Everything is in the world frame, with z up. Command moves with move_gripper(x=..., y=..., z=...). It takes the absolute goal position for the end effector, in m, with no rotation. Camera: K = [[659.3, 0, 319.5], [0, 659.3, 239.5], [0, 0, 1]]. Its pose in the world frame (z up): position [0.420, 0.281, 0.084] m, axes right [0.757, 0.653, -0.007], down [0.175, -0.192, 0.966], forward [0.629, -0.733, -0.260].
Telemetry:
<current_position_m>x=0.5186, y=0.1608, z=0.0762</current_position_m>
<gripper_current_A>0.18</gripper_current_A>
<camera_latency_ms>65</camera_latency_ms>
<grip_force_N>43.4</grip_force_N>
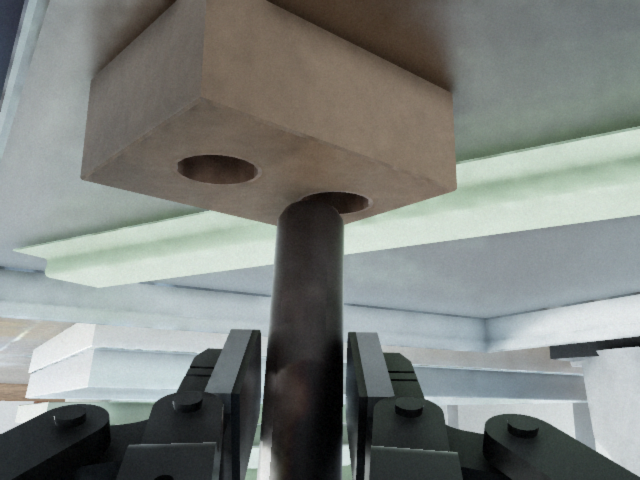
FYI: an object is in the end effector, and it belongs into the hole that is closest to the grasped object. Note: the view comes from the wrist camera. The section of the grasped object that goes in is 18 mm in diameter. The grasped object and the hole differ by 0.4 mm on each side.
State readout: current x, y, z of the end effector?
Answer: x=0.5186, y=0.1608, z=0.0762
